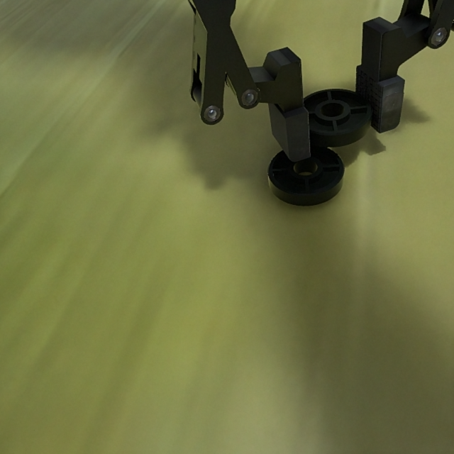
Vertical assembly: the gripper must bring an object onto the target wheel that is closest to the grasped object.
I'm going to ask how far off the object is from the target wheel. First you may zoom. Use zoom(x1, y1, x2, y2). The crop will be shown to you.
zoom(240, 70, 430, 260)
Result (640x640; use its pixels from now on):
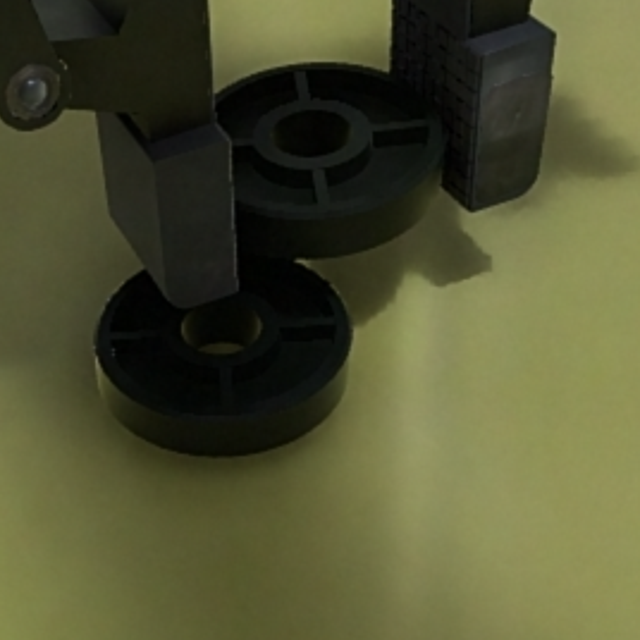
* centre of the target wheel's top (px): (221, 327)
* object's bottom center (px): (309, 181)
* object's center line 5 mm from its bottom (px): (311, 142)
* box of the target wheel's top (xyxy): [92, 244, 354, 419]
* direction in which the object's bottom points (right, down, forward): [0.17, 0.62, 0.76]
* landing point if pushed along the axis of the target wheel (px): (307, 224)
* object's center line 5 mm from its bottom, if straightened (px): (311, 142)
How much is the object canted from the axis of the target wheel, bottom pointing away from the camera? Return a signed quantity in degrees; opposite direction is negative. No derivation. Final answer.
1
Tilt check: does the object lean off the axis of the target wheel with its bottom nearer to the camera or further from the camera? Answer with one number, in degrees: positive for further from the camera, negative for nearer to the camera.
1
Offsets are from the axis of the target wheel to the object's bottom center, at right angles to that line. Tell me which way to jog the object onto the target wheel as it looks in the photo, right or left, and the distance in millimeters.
Left, 8.8 millimeters
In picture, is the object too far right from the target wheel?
Yes
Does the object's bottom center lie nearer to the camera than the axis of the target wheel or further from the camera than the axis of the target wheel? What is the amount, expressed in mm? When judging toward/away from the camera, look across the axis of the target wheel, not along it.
further, 16.6 mm
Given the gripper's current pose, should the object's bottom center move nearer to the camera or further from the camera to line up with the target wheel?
nearer
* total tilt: 1°
